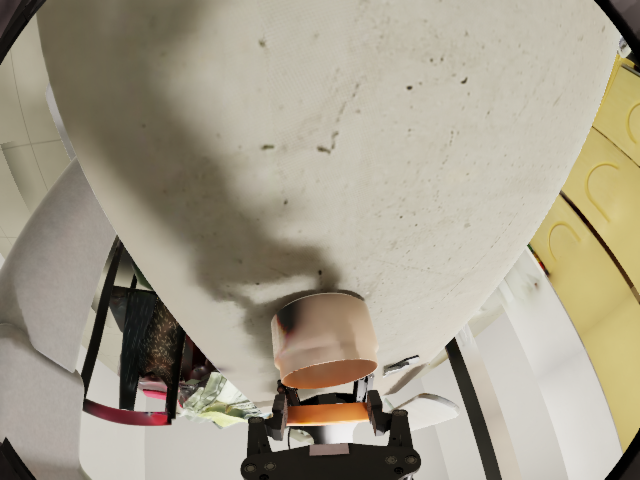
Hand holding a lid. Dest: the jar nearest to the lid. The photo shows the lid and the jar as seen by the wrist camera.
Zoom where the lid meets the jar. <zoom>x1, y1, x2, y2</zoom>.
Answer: <zoom>200, 260, 380, 440</zoom>
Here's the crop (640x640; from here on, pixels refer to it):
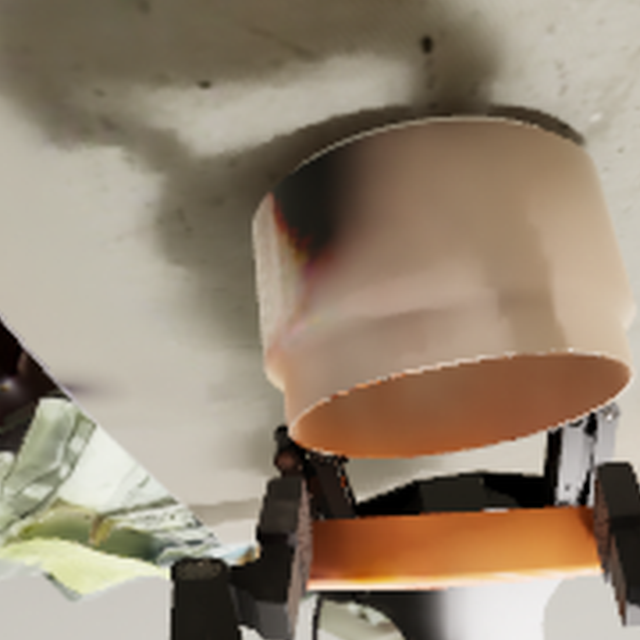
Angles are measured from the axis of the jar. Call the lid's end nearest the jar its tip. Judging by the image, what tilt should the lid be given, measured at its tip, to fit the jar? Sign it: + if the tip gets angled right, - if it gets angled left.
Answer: -6.4°
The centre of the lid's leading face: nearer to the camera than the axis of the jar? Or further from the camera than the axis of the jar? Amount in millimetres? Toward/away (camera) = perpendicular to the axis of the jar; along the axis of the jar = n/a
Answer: Unclear from this view: somewhere between 5.0 mm nearer and 9.0 mm further. I'd look again from closer, or from another side.
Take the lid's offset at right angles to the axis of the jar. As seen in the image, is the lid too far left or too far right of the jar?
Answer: Too far left
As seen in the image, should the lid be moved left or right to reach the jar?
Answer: Right
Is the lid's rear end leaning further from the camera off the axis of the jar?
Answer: yes
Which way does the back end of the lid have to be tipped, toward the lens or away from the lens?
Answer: Toward the lens
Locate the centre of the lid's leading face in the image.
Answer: [452, 528]
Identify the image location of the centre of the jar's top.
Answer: [464, 412]
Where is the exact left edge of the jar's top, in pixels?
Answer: [289, 438]
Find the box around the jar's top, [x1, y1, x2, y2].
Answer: [290, 349, 637, 458]
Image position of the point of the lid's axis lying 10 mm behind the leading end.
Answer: [454, 568]
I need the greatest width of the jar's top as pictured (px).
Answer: 352 px
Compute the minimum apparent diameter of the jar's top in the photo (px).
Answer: 90 px
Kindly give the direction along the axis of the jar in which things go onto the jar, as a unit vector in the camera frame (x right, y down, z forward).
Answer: [-0.15, -0.72, 0.67]
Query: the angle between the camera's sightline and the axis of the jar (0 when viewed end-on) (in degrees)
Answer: 74.9°
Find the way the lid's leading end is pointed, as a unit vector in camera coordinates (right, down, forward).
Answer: [-0.05, -0.79, 0.61]
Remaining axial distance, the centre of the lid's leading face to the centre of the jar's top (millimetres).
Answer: 26.6 mm
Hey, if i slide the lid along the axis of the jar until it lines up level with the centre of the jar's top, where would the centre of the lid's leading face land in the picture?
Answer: [434, 424]
